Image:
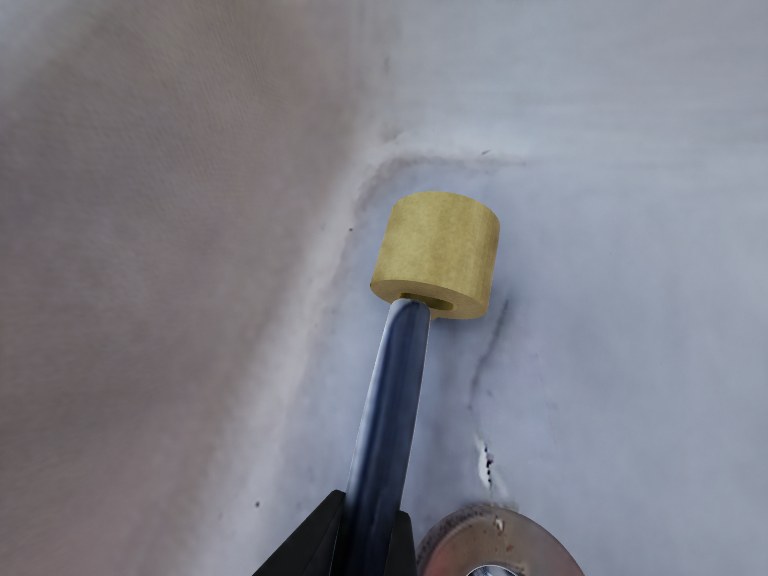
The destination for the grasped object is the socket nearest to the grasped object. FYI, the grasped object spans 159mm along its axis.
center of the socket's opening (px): (425, 301)
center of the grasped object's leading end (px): (412, 300)
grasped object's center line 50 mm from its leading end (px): (374, 488)
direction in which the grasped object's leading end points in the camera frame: [0.22, -0.92, 0.33]
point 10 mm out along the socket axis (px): (418, 332)
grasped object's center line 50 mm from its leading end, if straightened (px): (369, 483)
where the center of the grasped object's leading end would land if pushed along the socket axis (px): (413, 296)
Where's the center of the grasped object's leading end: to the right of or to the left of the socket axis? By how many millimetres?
left, 4.0 mm
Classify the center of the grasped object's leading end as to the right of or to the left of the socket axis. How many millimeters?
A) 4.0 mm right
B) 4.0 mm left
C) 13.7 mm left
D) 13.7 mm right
B
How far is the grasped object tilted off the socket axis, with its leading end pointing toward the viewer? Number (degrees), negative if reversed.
-3
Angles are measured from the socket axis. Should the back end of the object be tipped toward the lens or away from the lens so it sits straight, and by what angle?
Away from the lens, 3°
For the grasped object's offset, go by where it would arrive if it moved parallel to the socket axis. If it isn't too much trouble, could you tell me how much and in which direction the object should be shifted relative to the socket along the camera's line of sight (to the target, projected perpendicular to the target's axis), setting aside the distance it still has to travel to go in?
3.6 mm away from the camera
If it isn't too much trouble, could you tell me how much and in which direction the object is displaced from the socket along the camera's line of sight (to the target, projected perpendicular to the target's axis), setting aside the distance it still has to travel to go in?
3.6 mm toward the camera
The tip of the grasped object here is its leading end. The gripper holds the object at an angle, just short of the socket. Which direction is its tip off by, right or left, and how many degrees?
Left, 2 degrees
